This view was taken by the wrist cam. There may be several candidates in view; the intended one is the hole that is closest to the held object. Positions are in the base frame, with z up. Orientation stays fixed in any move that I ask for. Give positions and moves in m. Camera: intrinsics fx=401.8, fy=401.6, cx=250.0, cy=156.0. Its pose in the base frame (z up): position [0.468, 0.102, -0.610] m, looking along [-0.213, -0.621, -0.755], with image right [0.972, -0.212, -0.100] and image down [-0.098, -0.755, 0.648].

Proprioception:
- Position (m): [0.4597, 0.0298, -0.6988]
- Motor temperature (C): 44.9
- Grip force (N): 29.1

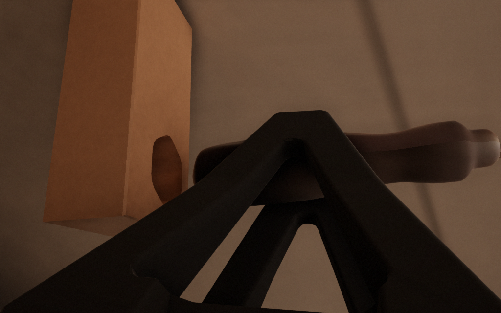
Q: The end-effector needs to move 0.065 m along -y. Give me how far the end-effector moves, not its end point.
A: [0.0000, -0.0650, 0.0000]
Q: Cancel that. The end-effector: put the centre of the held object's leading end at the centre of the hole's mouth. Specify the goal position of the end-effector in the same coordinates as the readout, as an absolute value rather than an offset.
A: [0.4530, 0.0344, -0.6981]
